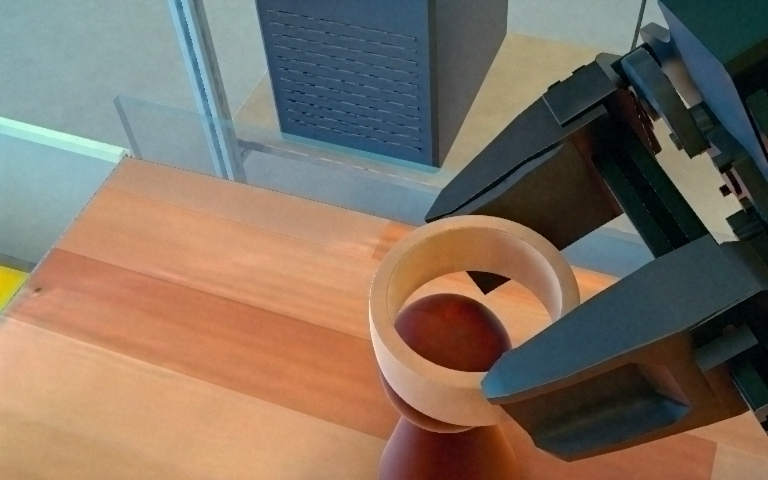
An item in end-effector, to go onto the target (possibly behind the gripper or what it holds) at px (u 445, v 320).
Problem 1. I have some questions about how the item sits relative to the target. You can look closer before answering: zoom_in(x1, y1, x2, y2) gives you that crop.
zoom_in(310, 150, 640, 480)
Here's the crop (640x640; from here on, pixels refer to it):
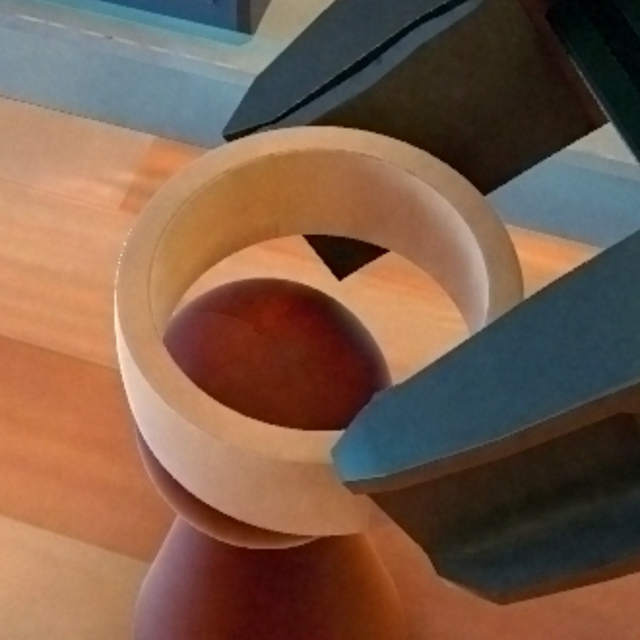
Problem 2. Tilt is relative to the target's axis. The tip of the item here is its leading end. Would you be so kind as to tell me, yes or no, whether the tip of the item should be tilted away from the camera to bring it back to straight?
No
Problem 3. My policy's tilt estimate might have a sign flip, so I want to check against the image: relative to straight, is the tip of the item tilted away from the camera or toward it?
The tip is tilted away from the camera.
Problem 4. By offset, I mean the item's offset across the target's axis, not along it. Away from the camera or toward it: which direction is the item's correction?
Away from the camera.
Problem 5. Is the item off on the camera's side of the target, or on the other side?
the camera's side
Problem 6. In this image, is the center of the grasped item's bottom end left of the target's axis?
no
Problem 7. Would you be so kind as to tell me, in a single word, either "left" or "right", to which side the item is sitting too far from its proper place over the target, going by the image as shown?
right
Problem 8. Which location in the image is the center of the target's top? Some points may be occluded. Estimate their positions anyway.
(262, 330)
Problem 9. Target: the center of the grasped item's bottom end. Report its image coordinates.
(316, 363)
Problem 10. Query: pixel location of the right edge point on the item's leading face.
(510, 364)
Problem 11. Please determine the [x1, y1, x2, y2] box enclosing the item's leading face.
[125, 209, 510, 537]
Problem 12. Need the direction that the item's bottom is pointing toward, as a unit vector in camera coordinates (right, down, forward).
[0.07, 0.61, 0.79]
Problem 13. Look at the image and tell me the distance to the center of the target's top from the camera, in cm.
20.1 cm
